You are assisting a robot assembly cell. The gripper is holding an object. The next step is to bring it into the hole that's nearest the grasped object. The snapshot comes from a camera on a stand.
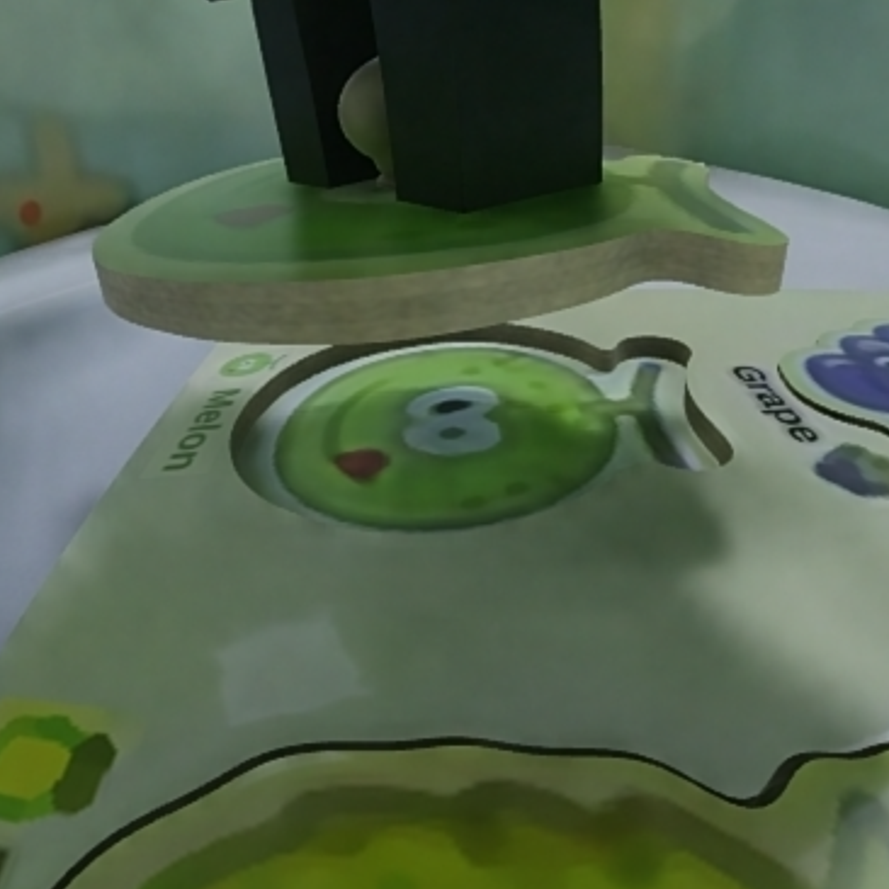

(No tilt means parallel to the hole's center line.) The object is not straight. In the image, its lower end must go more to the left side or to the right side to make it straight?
right

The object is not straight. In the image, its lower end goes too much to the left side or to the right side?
left

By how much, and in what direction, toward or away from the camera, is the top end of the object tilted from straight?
4.6° toward the camera

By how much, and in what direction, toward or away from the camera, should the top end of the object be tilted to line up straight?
4.6° away from the camera

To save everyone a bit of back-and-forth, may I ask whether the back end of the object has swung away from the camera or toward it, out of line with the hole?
Toward

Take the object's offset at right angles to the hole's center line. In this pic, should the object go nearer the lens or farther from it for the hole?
Farther

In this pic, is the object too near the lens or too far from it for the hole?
Too near

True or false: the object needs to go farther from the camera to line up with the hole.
True

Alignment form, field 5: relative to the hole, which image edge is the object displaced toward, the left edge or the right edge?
Left edge

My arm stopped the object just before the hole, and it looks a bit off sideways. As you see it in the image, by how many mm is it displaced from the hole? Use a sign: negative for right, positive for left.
+3 mm

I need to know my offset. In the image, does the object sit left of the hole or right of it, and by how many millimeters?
Left of it, 3 mm
